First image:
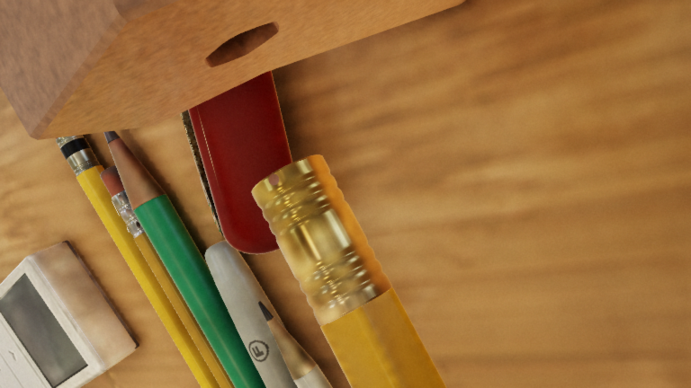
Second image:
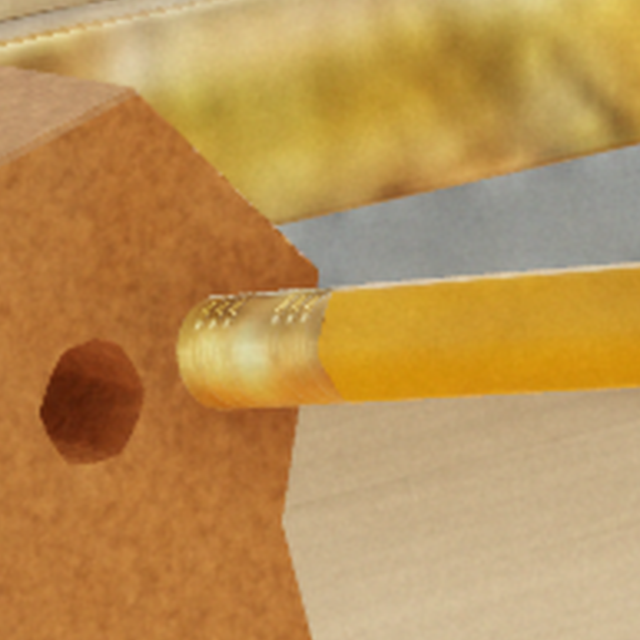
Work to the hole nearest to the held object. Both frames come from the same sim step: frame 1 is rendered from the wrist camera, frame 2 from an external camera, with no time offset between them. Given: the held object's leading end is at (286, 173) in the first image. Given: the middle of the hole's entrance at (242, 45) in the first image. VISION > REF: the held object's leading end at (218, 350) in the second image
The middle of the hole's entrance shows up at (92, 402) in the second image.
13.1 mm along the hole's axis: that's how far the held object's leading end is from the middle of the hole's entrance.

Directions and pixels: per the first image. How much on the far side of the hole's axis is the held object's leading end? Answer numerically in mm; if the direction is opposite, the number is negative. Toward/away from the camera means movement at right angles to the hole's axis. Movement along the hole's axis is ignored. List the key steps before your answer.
The first image: leading end at (286, 173), hole at (242, 45)
The second image: leading end at (218, 350), hole at (92, 402)
Let g be the gap along the axis, d the offset away from the first image's camera, and s the offset to the right in the first image
s ≈ -2.2 mm
In the first image it looks 11.7 mm out along the axis: 0.97 g + 0.23 d = 11.7
In the second image it looks -5.1 mm across the axis (down is positive): 0.98 d + 0.19 s = -5.1
Solving: g = 13.2 mm, d = -4.8 mm
Final answer: -4.8
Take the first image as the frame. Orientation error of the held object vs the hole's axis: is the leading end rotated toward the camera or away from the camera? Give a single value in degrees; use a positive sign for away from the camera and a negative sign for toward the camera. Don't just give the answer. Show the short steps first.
If it were straight, the held object would be seen about 89° from end-on
It's seen about 78° from end-on
Its back end leans 89 - 78 = 11° toward the camera, so its leading end points away from the camera
Final answer: 11
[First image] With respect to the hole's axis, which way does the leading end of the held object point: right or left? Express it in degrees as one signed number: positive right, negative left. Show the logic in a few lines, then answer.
Leading end at (286, 173)
10 mm back along its center line: (338, 271)
If it were straight, that would be at (339, 269)
The difference has a component of 1.8 px left
At about 11.09 px/mm, that's 1.8 / 11.09 = 0.2 mm
Its back end leans asin(0.2 / 10) = 1° that way, so its leading end points right
Final answer: 1
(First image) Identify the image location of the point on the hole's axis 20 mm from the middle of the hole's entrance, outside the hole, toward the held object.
(340, 223)
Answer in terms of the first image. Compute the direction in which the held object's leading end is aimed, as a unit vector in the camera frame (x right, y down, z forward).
[-0.47, -0.87, 0.12]
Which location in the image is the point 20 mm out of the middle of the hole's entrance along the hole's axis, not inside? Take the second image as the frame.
(282, 447)
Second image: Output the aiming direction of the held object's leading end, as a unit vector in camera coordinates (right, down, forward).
[-0.69, 0.00, 0.73]
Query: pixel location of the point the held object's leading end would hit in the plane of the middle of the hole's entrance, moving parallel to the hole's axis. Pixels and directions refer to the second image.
(95, 323)
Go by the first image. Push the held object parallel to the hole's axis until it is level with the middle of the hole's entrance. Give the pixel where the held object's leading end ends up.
(215, 45)
